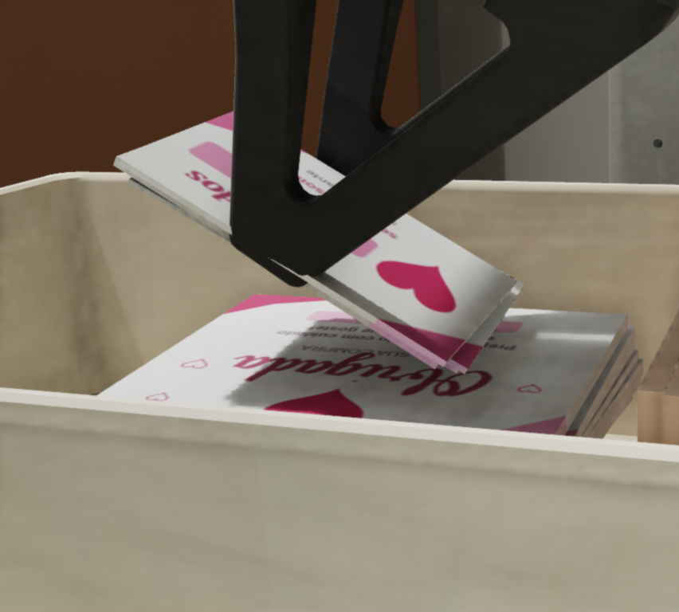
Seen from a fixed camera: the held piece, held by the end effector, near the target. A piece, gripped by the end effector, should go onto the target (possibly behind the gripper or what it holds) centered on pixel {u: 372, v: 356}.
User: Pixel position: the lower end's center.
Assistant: (338, 240)
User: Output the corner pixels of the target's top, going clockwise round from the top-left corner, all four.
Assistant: (74, 408), (253, 291), (629, 312), (546, 451)
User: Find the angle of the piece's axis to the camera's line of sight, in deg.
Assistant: 66°
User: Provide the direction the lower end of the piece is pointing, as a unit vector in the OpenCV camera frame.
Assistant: [-0.43, 0.80, 0.43]
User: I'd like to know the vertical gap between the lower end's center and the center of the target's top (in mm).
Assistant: 22 mm
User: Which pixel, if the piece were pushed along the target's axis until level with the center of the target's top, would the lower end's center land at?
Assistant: (345, 353)
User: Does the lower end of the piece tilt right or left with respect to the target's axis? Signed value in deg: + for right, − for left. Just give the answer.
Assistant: -27
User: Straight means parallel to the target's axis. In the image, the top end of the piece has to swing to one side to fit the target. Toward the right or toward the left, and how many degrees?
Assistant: Toward the left, 27°
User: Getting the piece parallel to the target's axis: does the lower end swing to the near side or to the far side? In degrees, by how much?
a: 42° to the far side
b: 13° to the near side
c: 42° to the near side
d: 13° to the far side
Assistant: b
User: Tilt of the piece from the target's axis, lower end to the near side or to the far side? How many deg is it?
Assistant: Far side, 13°
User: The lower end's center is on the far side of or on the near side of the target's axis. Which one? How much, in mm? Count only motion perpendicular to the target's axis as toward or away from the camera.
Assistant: Far side, 3 mm
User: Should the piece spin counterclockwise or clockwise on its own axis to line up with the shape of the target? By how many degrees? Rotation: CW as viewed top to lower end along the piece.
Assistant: 0°
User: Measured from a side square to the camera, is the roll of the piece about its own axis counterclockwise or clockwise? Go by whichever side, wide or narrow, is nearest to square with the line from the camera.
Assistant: Clockwise
